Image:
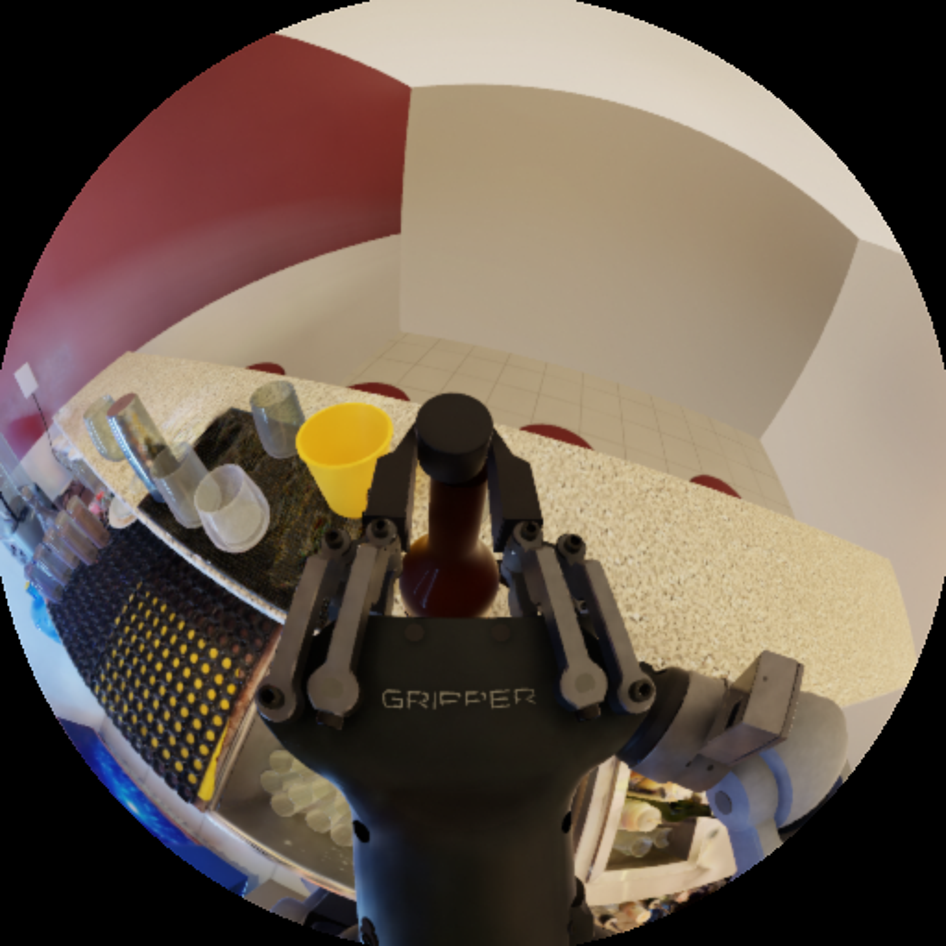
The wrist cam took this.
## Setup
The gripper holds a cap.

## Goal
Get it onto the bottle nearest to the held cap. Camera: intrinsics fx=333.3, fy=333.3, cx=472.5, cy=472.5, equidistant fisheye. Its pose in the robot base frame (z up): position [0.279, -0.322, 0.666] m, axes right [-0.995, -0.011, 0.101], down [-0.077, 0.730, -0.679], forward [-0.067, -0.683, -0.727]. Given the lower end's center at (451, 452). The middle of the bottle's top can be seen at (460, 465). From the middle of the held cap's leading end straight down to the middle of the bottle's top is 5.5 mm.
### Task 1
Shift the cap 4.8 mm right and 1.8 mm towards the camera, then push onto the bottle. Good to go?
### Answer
Not yet. Swing the cap's tail end 14° away from the camera, pivoting on its lower end. Then make that move, and push it straight on.

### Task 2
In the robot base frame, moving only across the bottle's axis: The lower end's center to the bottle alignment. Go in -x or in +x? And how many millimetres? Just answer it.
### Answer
4.7 mm -x

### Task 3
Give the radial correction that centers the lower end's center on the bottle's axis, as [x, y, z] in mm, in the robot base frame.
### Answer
[-4.7, 1.9, 0.0]

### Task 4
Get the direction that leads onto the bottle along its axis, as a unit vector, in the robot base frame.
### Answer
[0.00, 0.00, -1.00]

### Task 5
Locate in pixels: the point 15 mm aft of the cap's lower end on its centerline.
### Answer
(453, 433)

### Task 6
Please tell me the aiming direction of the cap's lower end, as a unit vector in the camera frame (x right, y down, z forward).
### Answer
[-0.11, 0.48, 0.87]

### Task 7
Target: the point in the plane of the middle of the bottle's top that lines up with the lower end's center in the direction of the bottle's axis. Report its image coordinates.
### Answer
(450, 461)

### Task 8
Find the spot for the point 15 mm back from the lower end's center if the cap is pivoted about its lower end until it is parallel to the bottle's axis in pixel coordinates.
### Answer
(453, 427)

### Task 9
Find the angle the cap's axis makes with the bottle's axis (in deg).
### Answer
14
